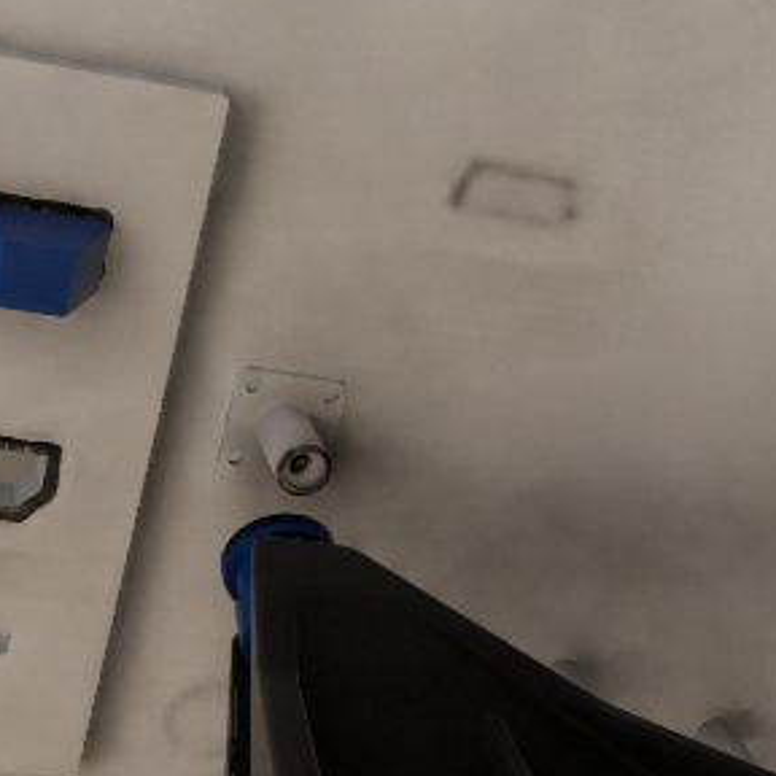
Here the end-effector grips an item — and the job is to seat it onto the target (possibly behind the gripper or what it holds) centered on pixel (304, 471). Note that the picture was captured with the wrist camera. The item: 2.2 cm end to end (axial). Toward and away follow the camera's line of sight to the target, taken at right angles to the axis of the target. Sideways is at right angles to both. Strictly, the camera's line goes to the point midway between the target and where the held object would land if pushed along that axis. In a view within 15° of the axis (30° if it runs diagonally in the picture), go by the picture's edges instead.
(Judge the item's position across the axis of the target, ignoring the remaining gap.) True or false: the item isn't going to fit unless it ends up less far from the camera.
False
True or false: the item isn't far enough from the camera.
True
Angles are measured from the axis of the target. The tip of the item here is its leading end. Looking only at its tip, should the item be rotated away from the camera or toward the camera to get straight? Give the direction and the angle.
Away from the camera, 9°
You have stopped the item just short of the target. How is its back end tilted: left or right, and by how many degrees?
Left, 6°
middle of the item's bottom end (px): (277, 556)
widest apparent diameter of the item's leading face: 118 px
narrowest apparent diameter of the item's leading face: 87 px
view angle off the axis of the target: 30°
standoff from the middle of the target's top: 34.2 mm
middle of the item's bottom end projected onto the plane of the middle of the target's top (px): (230, 438)
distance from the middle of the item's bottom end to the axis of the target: 12.7 mm
